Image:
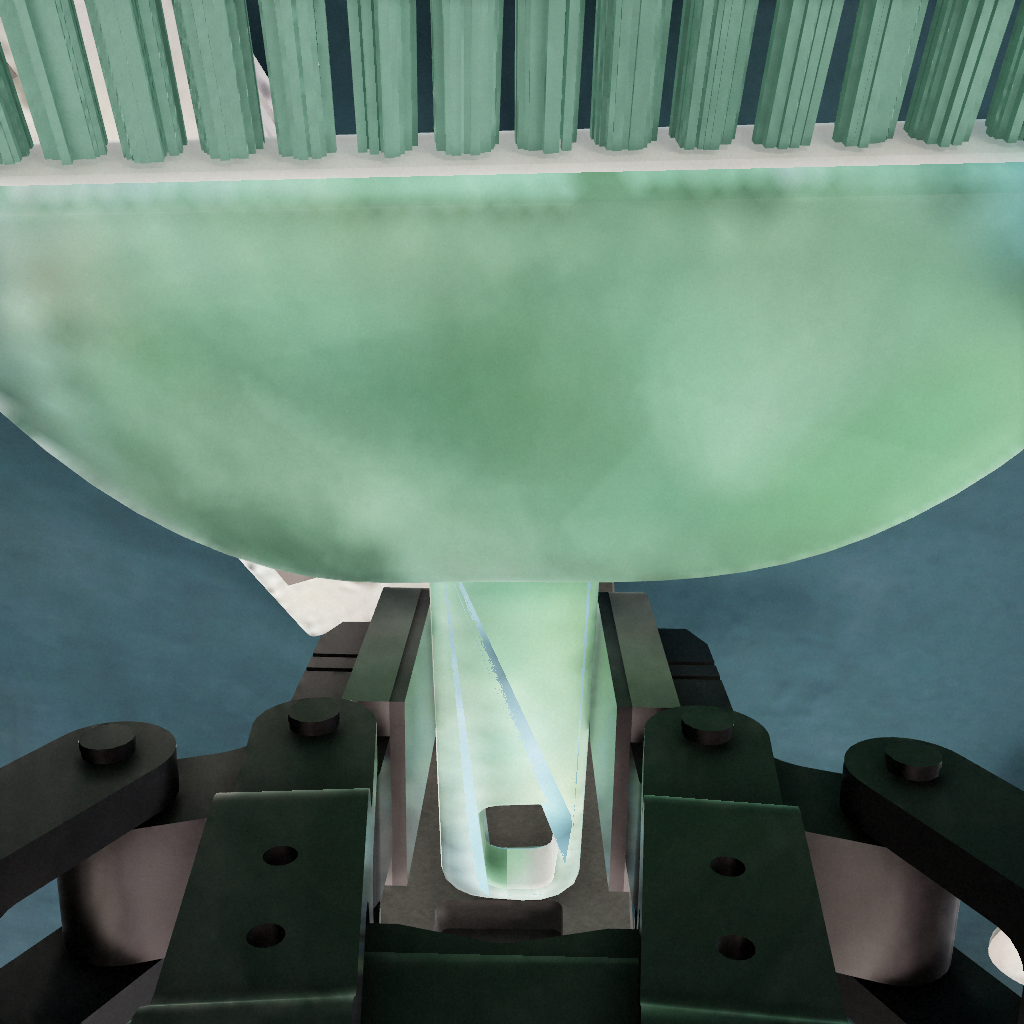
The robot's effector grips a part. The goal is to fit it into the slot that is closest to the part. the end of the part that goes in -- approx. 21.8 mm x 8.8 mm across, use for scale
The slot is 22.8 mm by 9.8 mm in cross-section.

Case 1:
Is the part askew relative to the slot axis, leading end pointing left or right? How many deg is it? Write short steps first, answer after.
Leading end at (512, 879)
50 mm back along its center line: (516, 680)
If it were straight, that would be at (504, 696)
The difference has a component of 12.5 px right
At about 7.38 px/mm, that's 12.5 / 7.38 = 1.7 mm
Its back end leans asin(1.7 / 50) = 2° that way, so its leading end points left
So: left, 2 degrees
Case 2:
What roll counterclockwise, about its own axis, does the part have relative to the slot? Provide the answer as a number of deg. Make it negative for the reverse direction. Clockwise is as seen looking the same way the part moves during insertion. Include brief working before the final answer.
Across its leading end, its midline runs from (470, 878) to (554, 879)
Matched to the slot, that would run from (470, 878) to (554, 880)
So it's rolled about 1° counterclockwise
So: 1
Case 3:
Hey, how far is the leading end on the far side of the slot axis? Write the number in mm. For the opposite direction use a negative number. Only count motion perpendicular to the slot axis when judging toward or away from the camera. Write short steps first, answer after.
Leading end at (512, 879), slot at (498, 926)
Gap along the axis ≈ 19.9 mm
Pushed straight in, it lands at (514, 934)
Its miss has a component of 9.6 px towards the camera
Scale that way ≈ 5.4 px/mm
Offset = 9.6 / 5.4 = 1.8 mm
So: -1.8
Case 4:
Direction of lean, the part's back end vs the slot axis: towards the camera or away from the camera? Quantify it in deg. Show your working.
If it were straight, the part would be seen about 28° from end-on
It's seen about 31° from end-on
Its back end leans 31 - 28 = 3° away from the camera, so its leading end points towards the camera
So: away, 3 degrees
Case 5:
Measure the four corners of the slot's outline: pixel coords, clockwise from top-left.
(436, 899), (562, 900), (563, 953), (432, 952)
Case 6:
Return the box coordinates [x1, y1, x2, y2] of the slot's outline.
[432, 899, 563, 953]
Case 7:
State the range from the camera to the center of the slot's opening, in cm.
22.1 cm
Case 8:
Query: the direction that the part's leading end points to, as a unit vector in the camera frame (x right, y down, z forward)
[-0.01, 0.75, 0.66]
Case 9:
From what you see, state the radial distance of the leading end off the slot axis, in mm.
3.3 mm
